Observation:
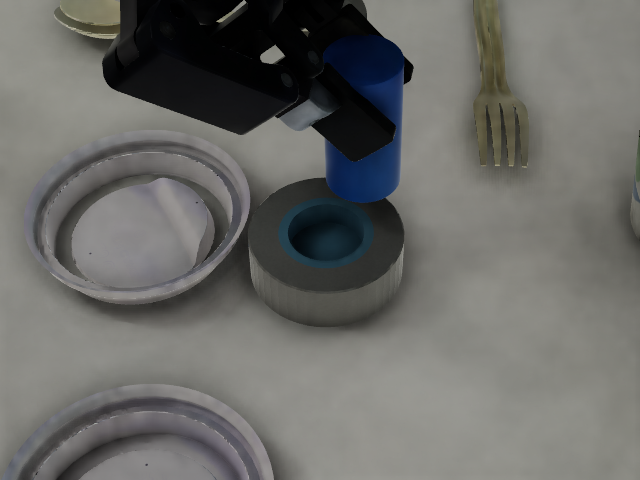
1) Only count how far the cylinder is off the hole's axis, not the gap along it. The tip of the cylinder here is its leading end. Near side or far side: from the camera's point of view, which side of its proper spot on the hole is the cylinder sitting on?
Far side
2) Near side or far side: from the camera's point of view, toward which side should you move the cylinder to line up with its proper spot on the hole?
Near side
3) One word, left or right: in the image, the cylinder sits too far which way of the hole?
right
